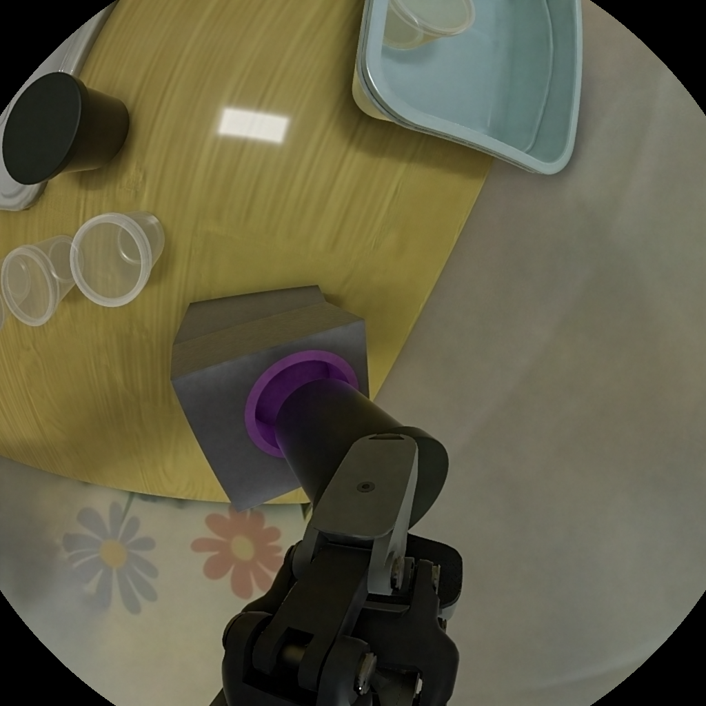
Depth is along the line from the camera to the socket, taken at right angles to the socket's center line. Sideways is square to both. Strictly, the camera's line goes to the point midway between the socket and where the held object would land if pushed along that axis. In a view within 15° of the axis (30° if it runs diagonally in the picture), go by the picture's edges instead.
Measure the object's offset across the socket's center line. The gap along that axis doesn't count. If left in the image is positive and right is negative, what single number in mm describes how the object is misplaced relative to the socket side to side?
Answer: -1.7 mm
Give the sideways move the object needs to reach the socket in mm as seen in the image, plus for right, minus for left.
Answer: -1.7 mm
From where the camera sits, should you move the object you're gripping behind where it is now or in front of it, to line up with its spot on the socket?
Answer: In front
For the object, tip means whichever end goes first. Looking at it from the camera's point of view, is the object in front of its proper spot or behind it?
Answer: behind
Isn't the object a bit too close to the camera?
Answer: No
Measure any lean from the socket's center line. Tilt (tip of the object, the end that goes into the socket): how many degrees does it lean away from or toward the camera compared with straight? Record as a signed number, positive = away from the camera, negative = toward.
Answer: 5°
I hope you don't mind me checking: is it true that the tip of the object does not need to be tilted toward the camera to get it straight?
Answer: No
